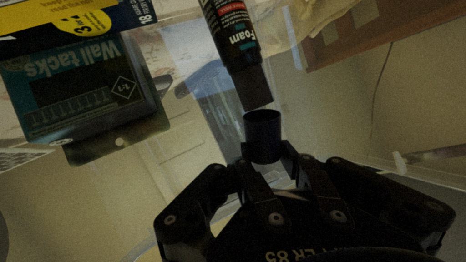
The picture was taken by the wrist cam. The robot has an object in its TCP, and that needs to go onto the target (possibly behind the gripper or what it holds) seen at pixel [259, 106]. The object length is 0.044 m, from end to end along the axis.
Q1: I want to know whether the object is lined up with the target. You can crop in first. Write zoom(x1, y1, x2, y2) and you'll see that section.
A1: zoom(210, 70, 310, 170)
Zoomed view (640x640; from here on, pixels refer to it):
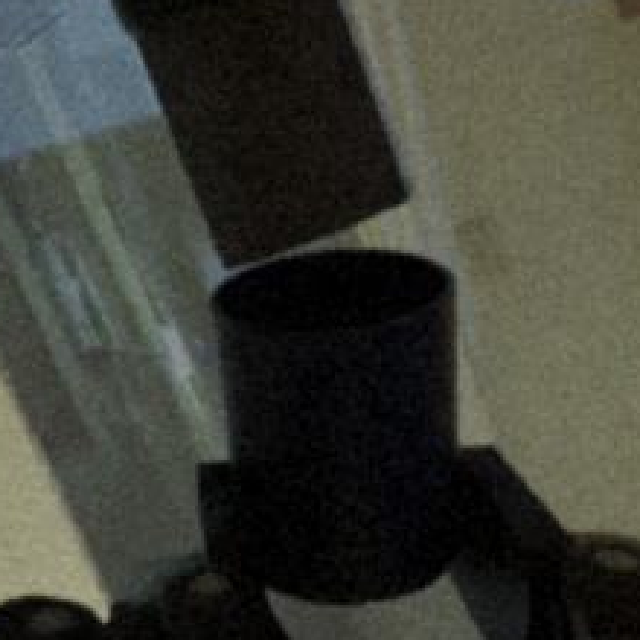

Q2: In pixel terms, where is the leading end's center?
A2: (329, 287)

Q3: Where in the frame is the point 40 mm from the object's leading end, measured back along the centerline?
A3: (347, 527)

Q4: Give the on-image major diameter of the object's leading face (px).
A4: 249 px

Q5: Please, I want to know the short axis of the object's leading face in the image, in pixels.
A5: 84 px

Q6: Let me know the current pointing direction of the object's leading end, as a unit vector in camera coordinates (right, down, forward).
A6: [-0.14, -0.90, -0.41]

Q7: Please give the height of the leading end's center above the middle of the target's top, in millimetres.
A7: 8 mm

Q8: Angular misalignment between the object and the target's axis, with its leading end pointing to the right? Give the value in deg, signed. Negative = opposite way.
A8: +15.3

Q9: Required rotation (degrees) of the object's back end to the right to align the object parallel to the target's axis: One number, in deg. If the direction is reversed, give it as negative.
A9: +15.3

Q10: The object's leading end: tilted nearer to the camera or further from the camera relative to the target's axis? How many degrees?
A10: Nearer, 13.4 degrees

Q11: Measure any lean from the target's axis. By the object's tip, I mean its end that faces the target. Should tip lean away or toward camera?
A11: away
